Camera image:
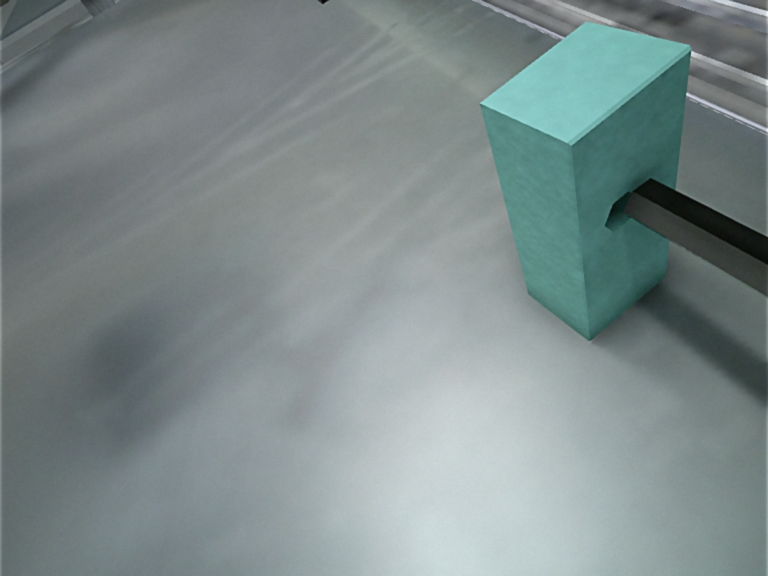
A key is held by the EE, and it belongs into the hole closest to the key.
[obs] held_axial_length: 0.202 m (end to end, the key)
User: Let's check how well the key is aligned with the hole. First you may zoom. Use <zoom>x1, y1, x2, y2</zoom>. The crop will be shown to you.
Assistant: <zoom>508, 50, 768, 310</zoom>
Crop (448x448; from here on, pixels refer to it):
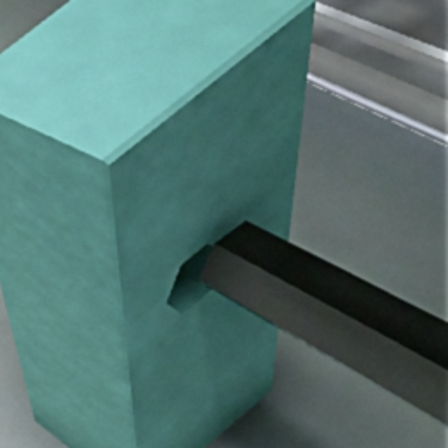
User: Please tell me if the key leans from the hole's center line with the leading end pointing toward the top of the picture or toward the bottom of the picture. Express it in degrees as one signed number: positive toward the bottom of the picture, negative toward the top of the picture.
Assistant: -2
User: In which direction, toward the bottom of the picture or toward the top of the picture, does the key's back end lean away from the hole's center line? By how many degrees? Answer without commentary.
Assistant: down, 2 deg
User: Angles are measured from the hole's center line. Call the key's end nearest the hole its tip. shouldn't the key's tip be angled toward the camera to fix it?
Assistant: yes
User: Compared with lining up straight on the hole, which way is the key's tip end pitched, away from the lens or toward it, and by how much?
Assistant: Away from the lens, 2°
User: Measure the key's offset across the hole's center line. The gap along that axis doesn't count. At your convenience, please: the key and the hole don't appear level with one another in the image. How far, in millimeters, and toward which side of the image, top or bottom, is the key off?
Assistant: Toward the top, 4 mm
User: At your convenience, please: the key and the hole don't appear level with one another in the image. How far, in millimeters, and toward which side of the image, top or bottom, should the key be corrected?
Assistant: Toward the bottom, 4 mm
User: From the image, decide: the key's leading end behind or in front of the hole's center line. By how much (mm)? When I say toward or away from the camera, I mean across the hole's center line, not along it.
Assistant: behind, 1 mm
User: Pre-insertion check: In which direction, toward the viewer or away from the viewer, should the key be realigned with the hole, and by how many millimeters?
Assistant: Toward the viewer, 1 mm
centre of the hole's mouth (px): (196,277)
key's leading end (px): (229,256)
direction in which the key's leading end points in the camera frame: [-0.46, -0.57, 0.68]
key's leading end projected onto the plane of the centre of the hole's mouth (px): (219,251)
